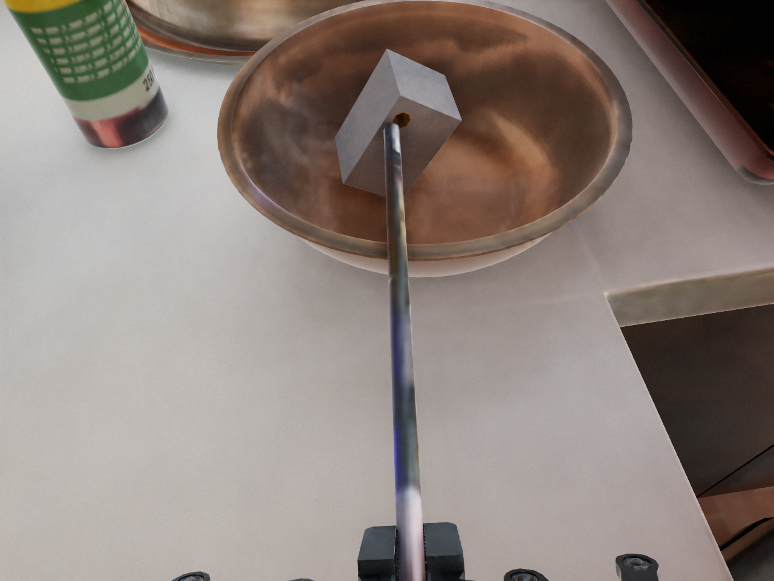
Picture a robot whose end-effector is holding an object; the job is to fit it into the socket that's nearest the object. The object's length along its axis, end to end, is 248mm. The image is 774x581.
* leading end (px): (391, 129)
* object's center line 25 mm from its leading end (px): (392, 153)
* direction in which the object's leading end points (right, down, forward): [-0.01, -0.67, 0.74]
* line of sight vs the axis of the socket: 39 degrees
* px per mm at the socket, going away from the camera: 1.6
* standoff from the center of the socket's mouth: 0.0015 m
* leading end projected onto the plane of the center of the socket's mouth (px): (391, 127)
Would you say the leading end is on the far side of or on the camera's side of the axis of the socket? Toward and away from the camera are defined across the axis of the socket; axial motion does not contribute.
far side
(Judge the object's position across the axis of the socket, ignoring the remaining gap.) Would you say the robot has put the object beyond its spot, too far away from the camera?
Yes
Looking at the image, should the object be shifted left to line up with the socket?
No
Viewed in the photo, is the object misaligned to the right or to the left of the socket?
Left
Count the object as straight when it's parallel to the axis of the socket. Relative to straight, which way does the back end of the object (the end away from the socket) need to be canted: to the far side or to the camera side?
Far side
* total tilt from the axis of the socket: 15 degrees
